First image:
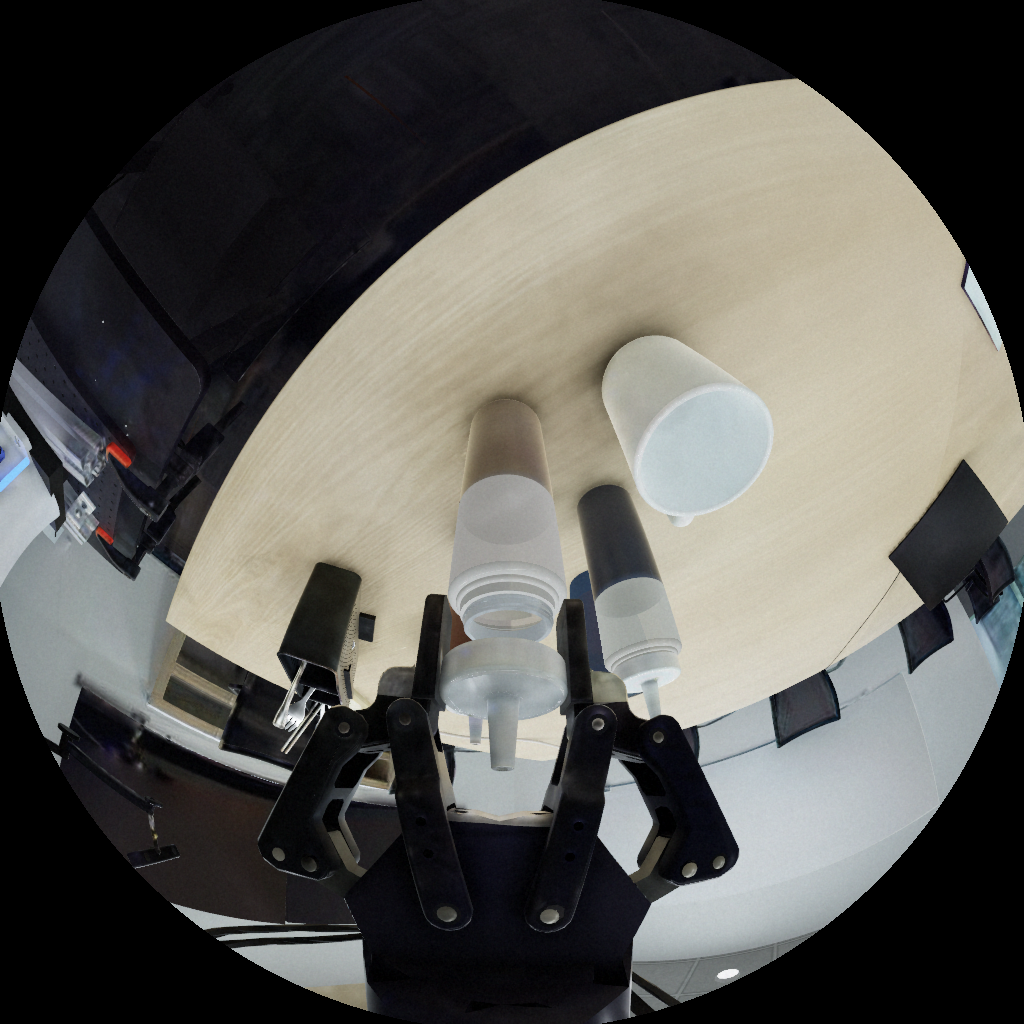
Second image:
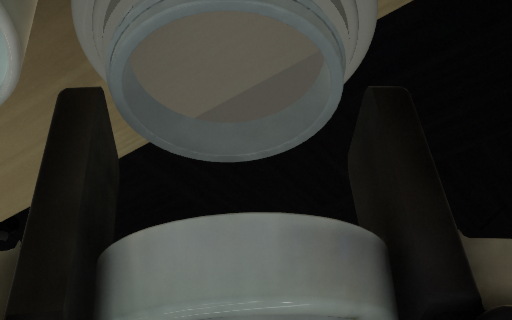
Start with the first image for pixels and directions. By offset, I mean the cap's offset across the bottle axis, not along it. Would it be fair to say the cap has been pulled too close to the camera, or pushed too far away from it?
pulled
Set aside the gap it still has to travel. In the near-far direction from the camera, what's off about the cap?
It's too near the camera.
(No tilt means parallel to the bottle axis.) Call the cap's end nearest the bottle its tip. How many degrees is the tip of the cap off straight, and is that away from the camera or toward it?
8.0°, away from the camera
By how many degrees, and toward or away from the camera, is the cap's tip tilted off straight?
8.0 degrees, away from the camera.
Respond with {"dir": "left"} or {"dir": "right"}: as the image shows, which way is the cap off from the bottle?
{"dir": "left"}
